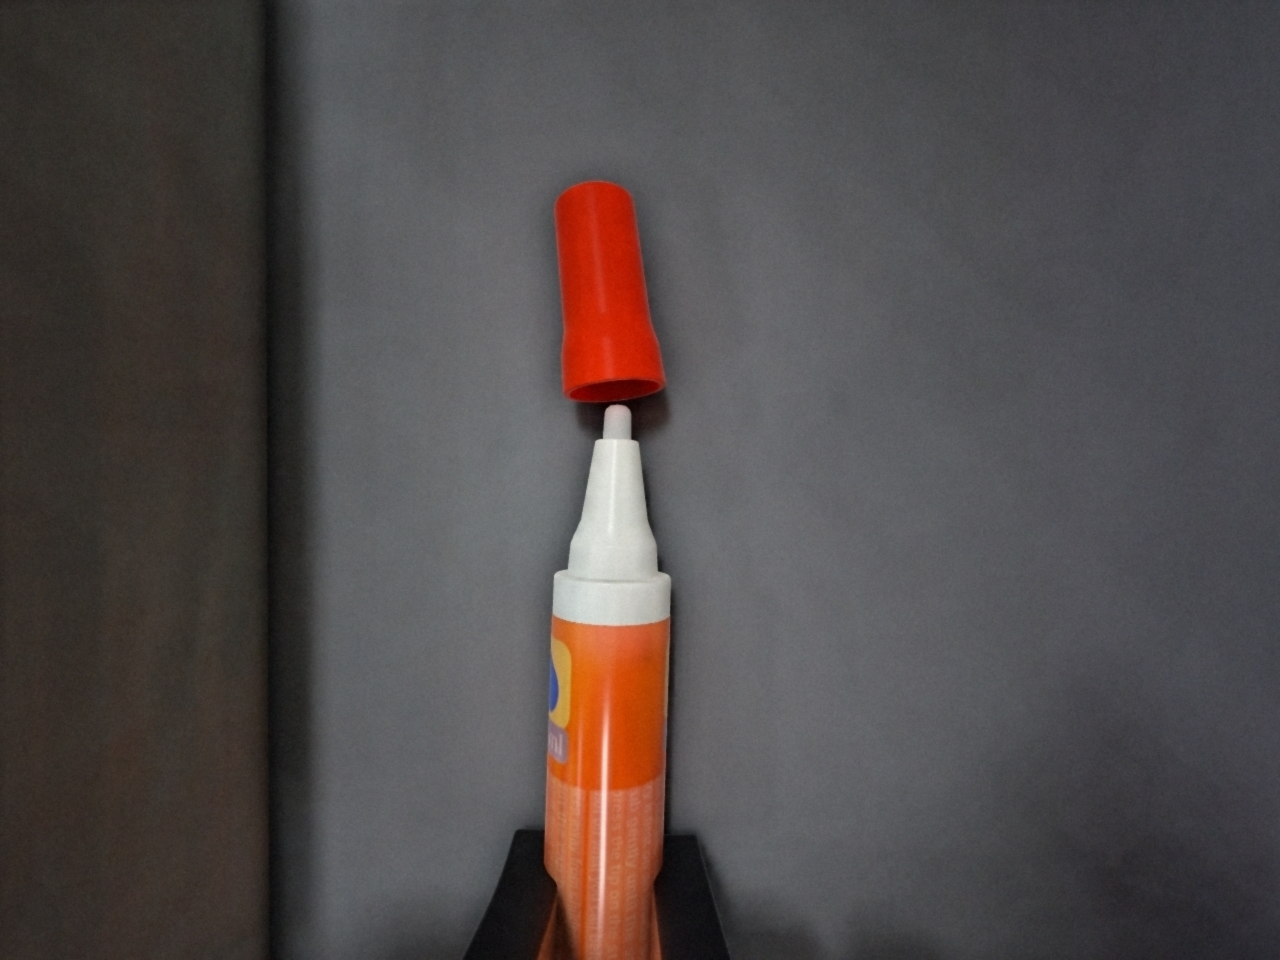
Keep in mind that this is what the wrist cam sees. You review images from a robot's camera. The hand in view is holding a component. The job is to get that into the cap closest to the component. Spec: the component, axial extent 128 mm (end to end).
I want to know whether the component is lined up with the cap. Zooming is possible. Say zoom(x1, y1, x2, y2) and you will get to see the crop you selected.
zoom(480, 330, 760, 610)
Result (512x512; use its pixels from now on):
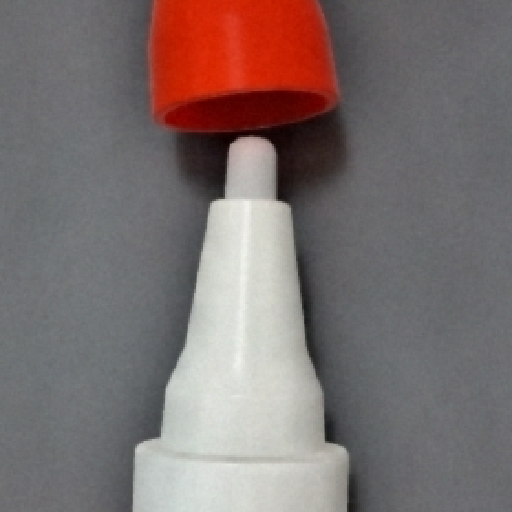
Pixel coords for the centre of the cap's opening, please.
(246, 111)
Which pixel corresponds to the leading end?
(252, 138)
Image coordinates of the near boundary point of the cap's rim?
(244, 92)
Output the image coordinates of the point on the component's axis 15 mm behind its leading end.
(246, 334)
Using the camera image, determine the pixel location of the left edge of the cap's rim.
(163, 120)
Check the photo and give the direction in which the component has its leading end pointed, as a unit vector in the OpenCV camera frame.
[0.03, -1.00, 0.05]
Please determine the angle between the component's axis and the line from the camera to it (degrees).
79°
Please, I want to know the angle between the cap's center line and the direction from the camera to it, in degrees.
78°
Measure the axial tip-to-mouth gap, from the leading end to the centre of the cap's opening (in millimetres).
2.2 mm
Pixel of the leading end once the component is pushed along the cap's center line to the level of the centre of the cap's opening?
(249, 110)
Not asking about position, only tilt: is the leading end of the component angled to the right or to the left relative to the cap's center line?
Right
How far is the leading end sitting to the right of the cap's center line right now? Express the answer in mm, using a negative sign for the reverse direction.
0.2
